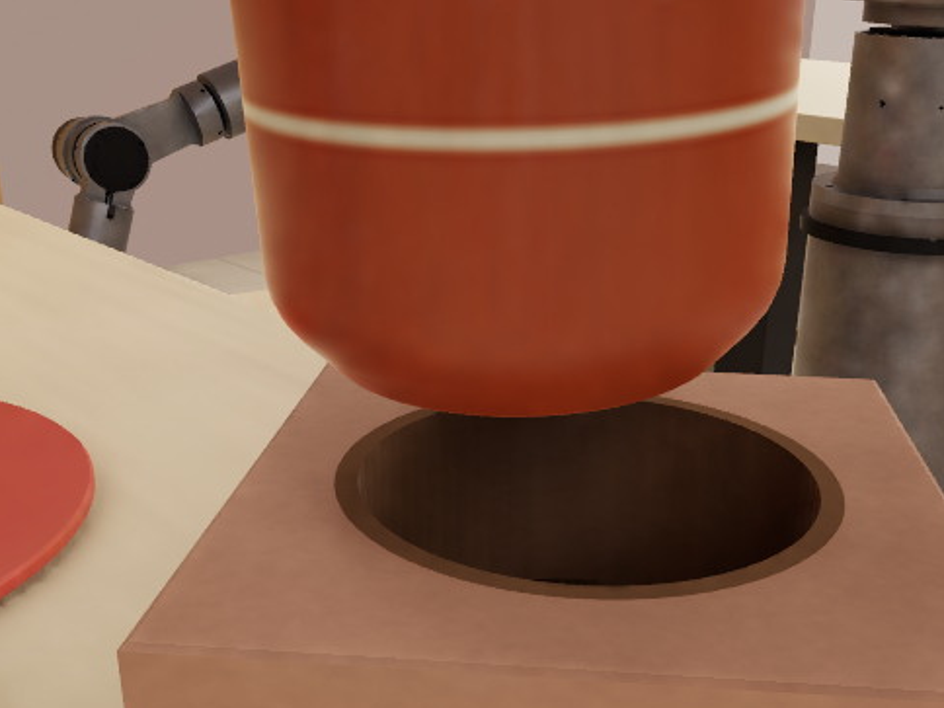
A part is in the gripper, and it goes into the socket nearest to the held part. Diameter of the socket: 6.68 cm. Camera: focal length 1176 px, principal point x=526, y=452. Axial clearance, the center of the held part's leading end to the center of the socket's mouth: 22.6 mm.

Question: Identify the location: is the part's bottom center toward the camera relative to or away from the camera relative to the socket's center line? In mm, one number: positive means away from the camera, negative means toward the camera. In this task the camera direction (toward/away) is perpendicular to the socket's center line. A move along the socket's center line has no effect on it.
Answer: -8
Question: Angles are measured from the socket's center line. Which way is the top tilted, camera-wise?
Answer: Toward the camera.
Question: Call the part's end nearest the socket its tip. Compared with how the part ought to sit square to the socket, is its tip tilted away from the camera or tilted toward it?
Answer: Away from the camera
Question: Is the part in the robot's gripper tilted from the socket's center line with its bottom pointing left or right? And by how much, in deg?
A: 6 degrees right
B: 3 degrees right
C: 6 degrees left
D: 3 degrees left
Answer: B
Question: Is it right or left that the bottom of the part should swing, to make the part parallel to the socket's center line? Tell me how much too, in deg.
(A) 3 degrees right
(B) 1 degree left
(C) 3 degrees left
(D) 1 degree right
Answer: C
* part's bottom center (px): x=526, y=340
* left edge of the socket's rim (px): x=360, y=465
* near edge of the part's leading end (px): x=517, y=422
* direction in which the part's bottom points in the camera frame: [0.02, 0.90, 0.43]
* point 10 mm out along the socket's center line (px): x=590, y=410
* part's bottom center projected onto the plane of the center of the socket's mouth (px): x=522, y=494
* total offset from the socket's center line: 12 mm
